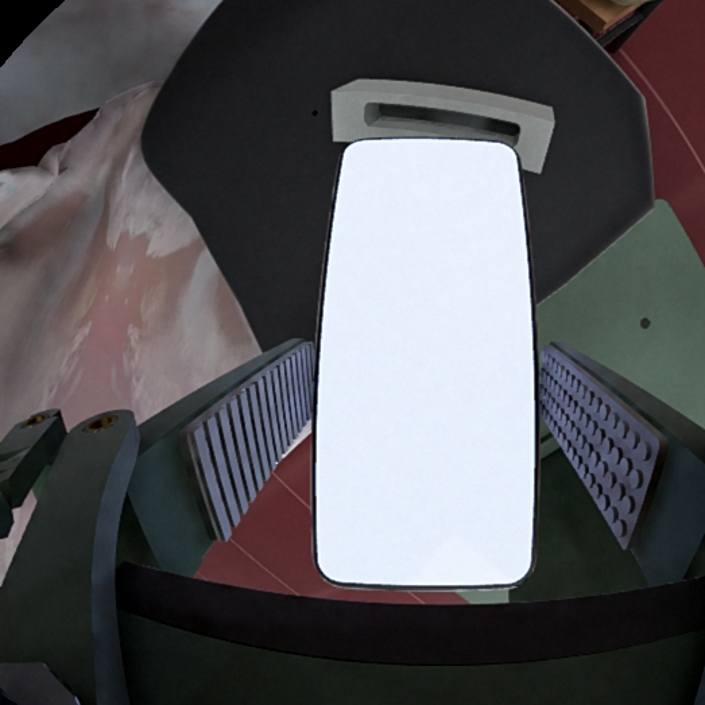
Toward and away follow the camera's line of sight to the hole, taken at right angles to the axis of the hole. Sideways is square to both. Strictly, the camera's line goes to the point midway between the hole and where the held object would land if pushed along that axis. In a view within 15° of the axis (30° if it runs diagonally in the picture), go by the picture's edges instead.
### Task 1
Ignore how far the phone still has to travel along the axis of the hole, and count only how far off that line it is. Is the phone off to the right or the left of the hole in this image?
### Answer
The right

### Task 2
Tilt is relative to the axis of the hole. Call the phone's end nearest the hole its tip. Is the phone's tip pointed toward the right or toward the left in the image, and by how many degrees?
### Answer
Toward the left, 24°

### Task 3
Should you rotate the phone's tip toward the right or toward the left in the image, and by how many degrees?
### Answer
Toward the right, 24°

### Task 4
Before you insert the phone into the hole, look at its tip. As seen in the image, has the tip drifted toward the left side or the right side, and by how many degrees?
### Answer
The left side, 24 degrees

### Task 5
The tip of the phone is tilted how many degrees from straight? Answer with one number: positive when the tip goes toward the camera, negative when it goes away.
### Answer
+16°
